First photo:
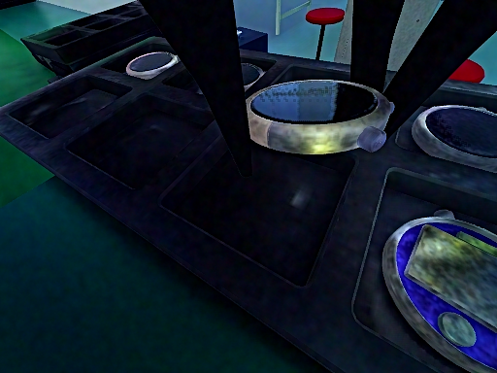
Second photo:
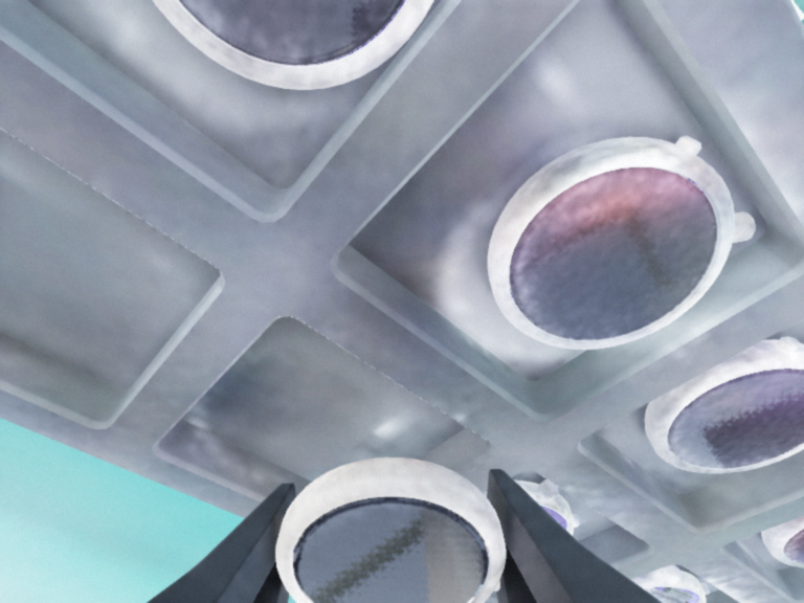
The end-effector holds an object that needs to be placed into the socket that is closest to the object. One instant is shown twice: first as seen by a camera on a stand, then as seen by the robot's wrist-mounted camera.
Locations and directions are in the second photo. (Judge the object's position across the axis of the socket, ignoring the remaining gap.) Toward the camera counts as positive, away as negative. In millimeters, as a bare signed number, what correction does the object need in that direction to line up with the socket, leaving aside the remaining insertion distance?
-4.6
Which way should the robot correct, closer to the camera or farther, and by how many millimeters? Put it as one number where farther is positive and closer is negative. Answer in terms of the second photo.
+4.6 mm
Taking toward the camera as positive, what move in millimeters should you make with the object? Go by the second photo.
-4.6 mm
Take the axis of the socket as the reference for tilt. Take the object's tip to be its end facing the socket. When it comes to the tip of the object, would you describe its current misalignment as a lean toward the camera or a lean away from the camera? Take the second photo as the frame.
Away
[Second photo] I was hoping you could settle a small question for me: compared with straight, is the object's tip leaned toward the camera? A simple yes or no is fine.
No
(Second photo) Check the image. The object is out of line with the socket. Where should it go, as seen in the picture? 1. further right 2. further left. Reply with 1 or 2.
2
